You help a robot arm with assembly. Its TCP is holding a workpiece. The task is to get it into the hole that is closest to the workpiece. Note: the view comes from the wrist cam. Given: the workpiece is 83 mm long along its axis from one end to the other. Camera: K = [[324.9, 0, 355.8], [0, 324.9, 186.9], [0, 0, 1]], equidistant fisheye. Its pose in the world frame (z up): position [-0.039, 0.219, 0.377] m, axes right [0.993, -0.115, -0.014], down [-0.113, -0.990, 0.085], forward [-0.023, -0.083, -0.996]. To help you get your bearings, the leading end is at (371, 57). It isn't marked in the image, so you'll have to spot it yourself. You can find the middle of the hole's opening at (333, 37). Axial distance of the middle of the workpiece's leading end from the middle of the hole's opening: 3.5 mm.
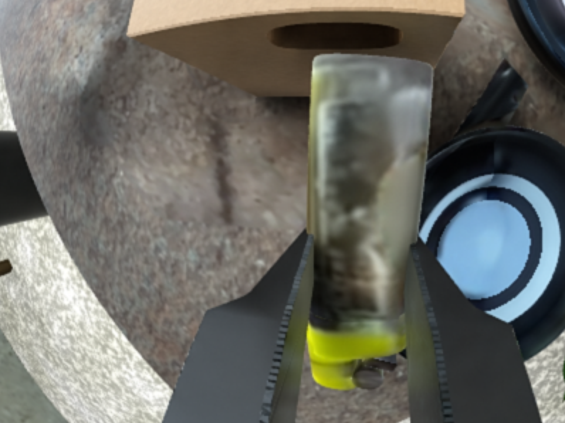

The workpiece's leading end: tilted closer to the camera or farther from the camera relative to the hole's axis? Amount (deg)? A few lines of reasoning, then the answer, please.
If it were straight, the workpiece would be seen about 72° from end-on
It's seen about 80° from end-on
Its back end leans 80 - 72 = 8° farther from the camera, so its leading end points closer to the camera
Answer: 8° closer
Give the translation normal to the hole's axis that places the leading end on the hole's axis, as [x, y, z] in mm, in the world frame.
[-7.8, 1.3, 1.9]
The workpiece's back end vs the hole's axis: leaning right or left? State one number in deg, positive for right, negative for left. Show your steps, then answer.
Leading end at (371, 57)
50 mm back along its center line: (359, 282)
If it were straight, that would be at (360, 297)
The difference has a component of 1.0 px right
At about 4.46 px/mm, that's 1.0 / 4.46 = 0.2 mm
Its back end leans asin(0.2 / 50) = 0° that way
Answer: 0
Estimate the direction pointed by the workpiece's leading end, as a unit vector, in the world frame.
[0.16, 0.98, 0.15]
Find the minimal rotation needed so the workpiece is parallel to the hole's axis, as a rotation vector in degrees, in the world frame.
[-8, 1, 0]
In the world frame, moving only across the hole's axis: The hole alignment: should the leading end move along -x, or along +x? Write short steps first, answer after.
Move right ≈ -8.0 mm, along [0.99, -0.16, -0.04]
Move farther from the camera ≈ -1.6 mm, along [-0.04, 0.01, -1.00]
x: -8.0 × 0.99 + -1.6 × -0.04 = -7.9 mm
Answer: -x
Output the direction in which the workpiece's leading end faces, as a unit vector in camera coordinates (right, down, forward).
[0.05, -0.97, -0.23]
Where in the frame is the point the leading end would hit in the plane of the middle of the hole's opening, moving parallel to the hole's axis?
(372, 41)
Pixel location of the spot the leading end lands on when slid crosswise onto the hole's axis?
(332, 53)
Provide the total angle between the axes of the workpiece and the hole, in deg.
8
